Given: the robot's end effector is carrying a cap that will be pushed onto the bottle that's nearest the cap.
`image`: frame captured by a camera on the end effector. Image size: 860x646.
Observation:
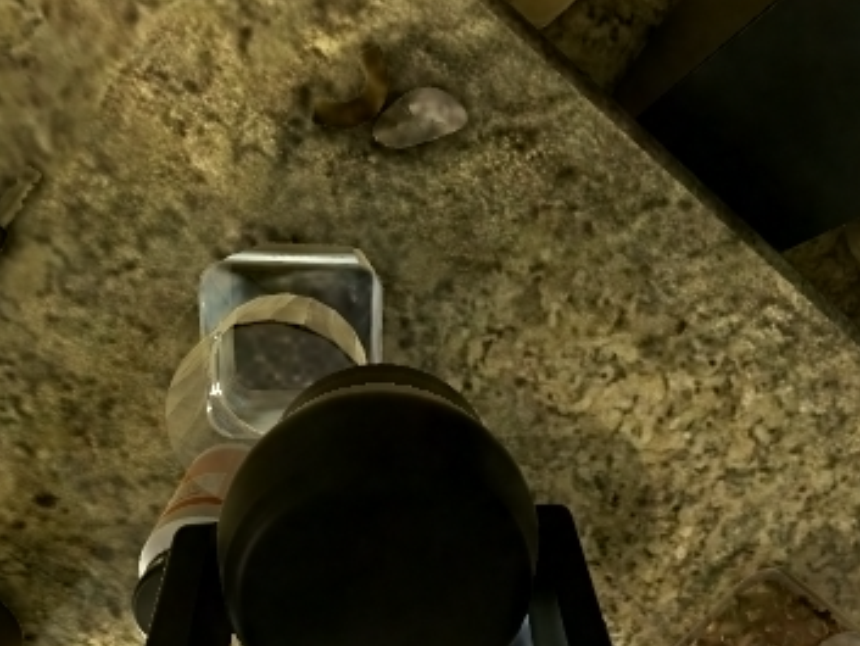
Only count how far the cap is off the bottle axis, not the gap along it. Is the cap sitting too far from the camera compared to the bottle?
Yes
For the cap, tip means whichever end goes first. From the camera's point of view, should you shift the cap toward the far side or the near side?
The near side
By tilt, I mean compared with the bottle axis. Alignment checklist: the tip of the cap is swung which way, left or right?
right
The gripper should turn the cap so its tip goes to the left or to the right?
So the tip goes to the left.
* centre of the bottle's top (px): [272, 423]
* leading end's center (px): [380, 471]
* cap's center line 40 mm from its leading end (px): [379, 591]
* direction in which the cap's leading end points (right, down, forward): [-0.05, -0.32, 0.95]
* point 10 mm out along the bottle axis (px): [267, 441]
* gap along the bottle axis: 5.7 mm
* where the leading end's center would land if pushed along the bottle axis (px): [379, 460]
